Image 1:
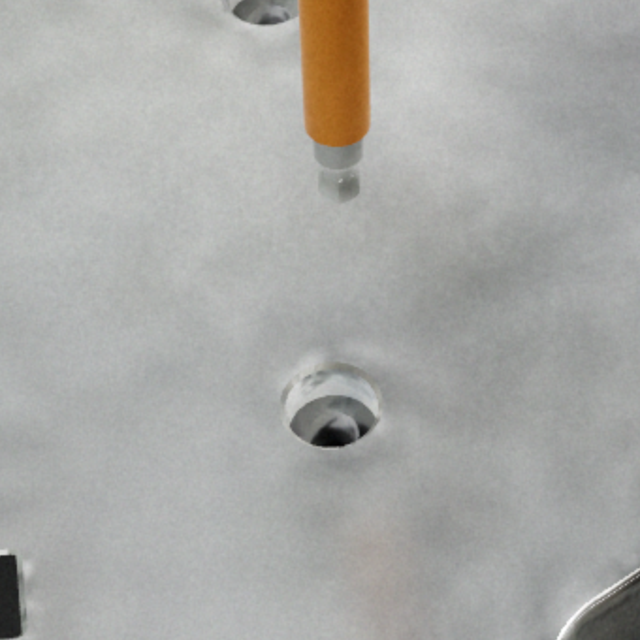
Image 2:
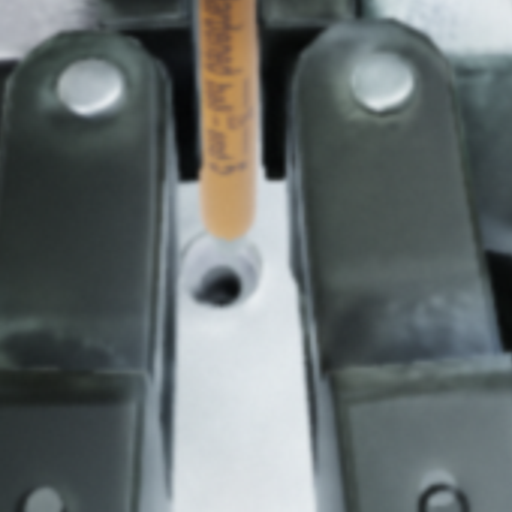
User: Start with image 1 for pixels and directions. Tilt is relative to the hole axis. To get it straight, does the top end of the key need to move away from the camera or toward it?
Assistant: Toward
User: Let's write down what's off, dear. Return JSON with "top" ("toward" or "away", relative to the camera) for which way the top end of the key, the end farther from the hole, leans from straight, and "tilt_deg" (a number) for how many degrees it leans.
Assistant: {"top": "away", "tilt_deg": 5}
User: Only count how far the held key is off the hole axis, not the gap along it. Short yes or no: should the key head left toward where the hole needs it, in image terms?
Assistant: Yes
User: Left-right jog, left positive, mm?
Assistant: 3.2 mm
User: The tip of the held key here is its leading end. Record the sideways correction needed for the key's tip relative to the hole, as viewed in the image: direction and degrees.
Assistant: Right, 2°
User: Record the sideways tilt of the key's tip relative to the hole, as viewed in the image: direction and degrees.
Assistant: Left, 2°
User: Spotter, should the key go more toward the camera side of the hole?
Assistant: Yes
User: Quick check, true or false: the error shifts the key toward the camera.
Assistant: False
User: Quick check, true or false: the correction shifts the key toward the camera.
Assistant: True
